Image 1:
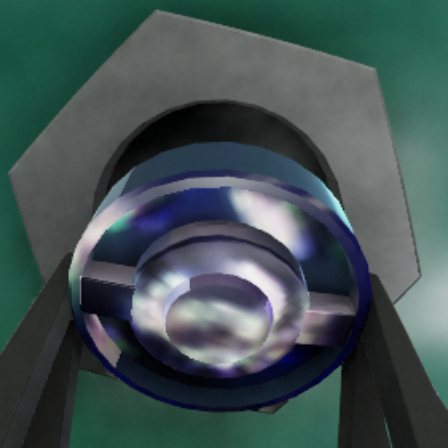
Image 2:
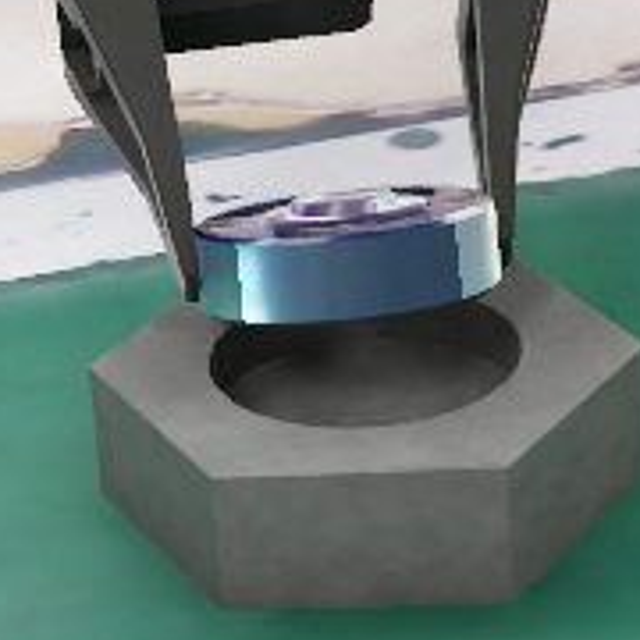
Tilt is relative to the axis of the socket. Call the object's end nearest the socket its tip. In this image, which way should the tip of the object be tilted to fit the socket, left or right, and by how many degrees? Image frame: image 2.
Left, 2 degrees

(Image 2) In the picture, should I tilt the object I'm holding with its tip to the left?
Yes

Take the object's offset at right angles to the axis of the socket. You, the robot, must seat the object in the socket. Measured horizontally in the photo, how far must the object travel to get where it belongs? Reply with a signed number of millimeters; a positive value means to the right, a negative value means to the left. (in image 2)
+2.2 mm

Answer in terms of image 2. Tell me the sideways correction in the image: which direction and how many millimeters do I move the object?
Right, 2.2 mm

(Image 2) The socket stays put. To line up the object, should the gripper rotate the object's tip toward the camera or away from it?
Rotate the tip 16° away from the camera.

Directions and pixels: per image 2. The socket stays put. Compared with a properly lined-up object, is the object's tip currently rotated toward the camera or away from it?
The tip is rotated 16° toward the camera.

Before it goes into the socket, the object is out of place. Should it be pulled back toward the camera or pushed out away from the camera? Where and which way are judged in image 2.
Pulled back

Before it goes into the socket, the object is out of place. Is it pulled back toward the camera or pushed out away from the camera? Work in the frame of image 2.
Pushed out

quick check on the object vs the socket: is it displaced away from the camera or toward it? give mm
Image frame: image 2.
away from the camera, 6.9 mm
